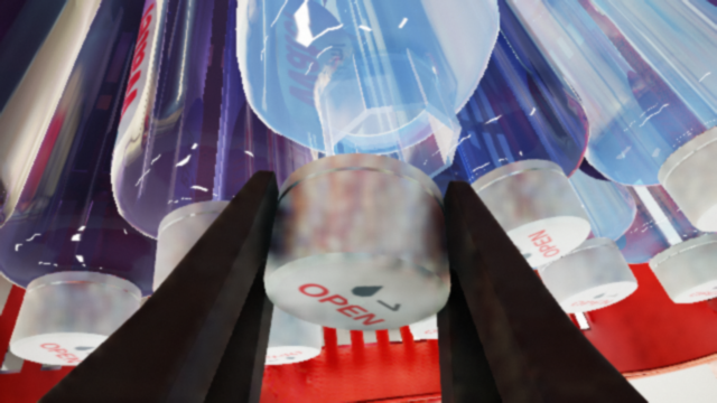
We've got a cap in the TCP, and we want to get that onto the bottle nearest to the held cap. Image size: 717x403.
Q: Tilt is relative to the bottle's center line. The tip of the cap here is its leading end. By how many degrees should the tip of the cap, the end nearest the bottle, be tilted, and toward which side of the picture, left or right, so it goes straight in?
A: 10° to the left
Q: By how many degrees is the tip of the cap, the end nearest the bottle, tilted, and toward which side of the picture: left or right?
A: 10° to the right
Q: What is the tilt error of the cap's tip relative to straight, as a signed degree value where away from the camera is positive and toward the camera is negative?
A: +4°
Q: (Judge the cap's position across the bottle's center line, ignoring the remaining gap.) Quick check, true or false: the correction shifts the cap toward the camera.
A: True
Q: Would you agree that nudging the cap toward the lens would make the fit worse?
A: No
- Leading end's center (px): (360, 208)
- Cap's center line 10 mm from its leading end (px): (358, 252)
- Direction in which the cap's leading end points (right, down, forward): [0.04, -0.80, 0.60]
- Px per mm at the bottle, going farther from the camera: 3.4
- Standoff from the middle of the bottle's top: 5.5 mm
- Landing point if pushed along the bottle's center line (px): (356, 186)
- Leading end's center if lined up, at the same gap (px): (398, 178)
